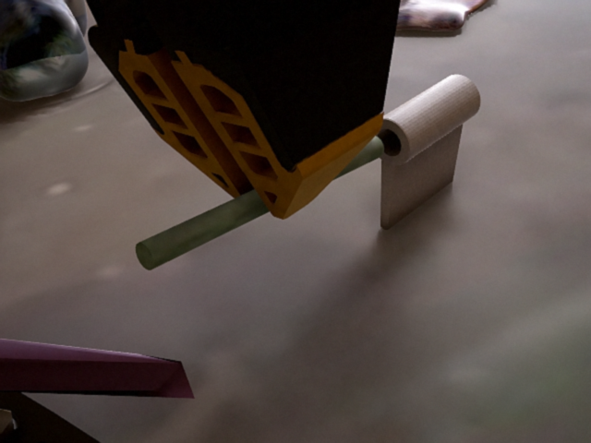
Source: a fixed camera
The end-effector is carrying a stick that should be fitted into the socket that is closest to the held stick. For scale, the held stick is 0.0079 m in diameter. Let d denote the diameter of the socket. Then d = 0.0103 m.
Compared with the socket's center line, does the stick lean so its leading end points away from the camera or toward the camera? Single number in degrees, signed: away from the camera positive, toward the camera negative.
4
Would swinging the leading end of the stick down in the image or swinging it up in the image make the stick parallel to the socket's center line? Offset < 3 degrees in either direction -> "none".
up
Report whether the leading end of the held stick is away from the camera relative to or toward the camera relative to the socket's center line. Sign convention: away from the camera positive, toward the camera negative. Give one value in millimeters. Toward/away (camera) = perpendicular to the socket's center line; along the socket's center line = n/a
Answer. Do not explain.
-1.3
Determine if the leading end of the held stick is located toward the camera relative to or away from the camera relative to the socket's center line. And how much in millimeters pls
toward, 1.3 mm
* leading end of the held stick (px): [375, 146]
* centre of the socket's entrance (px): [389, 142]
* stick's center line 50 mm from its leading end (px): [270, 196]
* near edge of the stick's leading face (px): [382, 142]
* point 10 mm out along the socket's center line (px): [371, 154]
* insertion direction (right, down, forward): [0.68, -0.45, 0.57]
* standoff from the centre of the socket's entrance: 7.9 mm
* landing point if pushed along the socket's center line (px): [389, 137]
